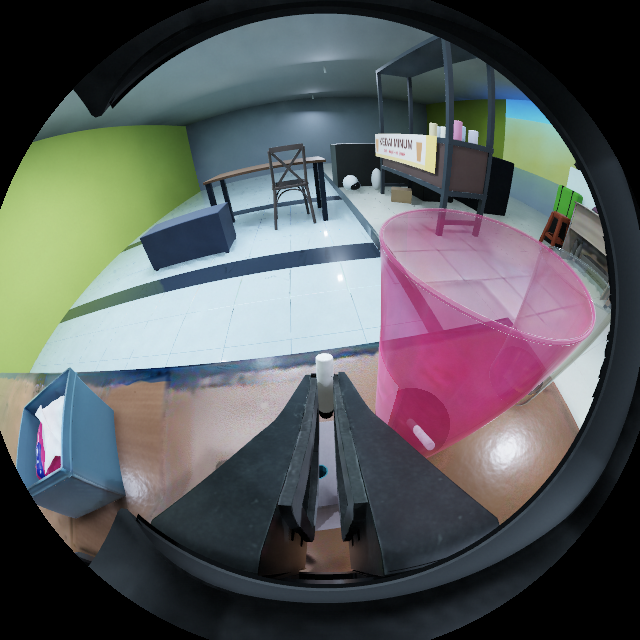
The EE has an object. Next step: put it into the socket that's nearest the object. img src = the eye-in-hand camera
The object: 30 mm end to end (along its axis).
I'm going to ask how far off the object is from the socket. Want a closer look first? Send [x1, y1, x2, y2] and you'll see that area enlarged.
[230, 340, 410, 520]
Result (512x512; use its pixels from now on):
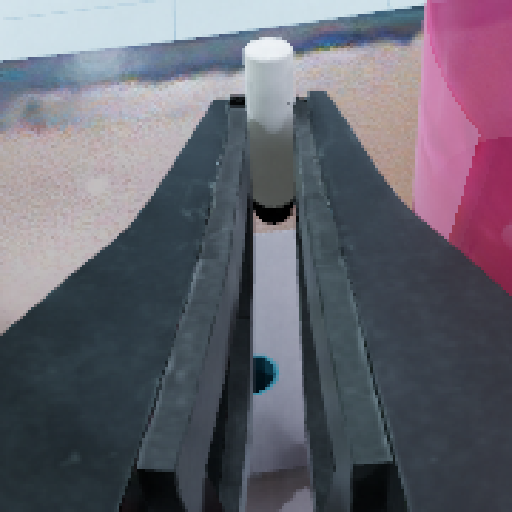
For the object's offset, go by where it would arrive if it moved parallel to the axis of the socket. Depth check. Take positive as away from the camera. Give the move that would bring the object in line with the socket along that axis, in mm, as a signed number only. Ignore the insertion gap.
-6.1
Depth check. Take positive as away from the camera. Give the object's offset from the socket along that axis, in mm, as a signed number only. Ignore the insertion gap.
+6.1
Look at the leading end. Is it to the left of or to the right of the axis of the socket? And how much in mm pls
Right, 4.4 mm
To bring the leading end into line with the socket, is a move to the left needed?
Yes
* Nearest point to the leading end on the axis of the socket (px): [244, 247]
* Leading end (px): [273, 219]
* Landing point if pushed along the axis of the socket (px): [276, 348]
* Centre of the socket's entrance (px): [252, 374]
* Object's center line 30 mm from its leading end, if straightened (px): [269, 46]
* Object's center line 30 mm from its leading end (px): [267, 48]
